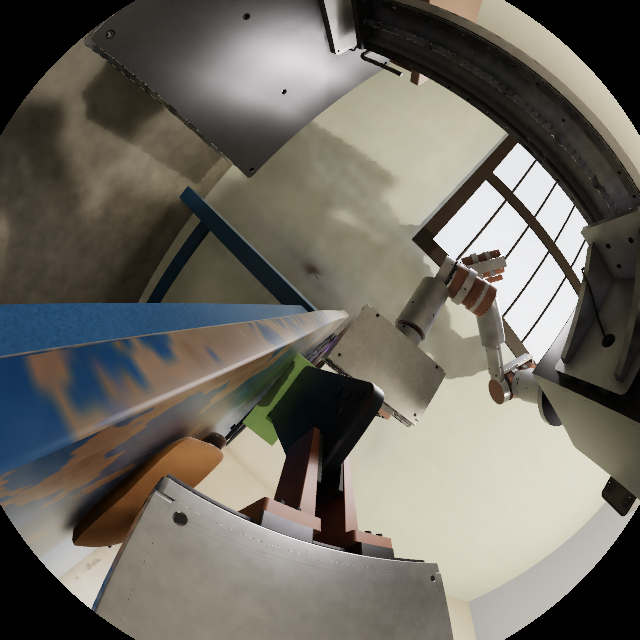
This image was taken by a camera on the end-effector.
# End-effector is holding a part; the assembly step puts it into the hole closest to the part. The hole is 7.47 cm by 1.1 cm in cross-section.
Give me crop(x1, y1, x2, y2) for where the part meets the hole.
crop(230, 300, 390, 460)
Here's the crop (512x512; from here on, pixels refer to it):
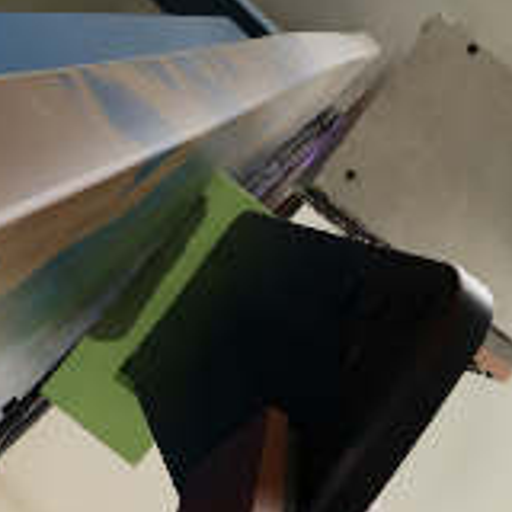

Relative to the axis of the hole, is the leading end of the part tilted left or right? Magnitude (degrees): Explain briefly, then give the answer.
Leading end at (193, 295)
50 mm back along its center line: (223, 323)
If it were straight, that would be at (197, 297)
The difference has a component of 26.6 px right
At about 3.29 px/mm, that's 26.6 / 3.29 = 8.1 mm
Its back end leans asin(8.1 / 50) = 9° that way, so its leading end points left
=> 9 degrees left

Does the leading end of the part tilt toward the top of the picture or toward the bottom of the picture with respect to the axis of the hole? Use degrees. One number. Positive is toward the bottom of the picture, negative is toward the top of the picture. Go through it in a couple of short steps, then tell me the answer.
Leading end at (193, 295)
50 mm back along its center line: (223, 323)
If it were straight, that would be at (197, 297)
The difference has a component of 25.3 px toward the bottom of the picture
At about 3.24 px/mm, that's 25.3 / 3.24 = 7.8 mm
Its back end leans asin(7.8 / 50) = 9° that way, so its leading end points toward the top of the picture
=> -9

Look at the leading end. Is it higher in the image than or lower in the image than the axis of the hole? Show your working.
Leading end at (193, 295), hole at (183, 312)
Gap along the axis ≈ 14.9 mm
Pushed straight in, it lands at (192, 295)
Its miss has a component of 17.6 px toward the top of the picture
Scale that way ≈ 2.59 px/mm
Offset = 17.6 / 2.59 = 6.8 mm
=> Higher

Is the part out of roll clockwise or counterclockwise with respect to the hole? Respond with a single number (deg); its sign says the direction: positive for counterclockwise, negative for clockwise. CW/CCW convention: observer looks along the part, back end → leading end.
+3
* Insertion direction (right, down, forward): [-0.14, 0.27, 0.95]
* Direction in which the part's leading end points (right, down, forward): [-0.29, 0.10, 0.95]
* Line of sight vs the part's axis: 14 degrees
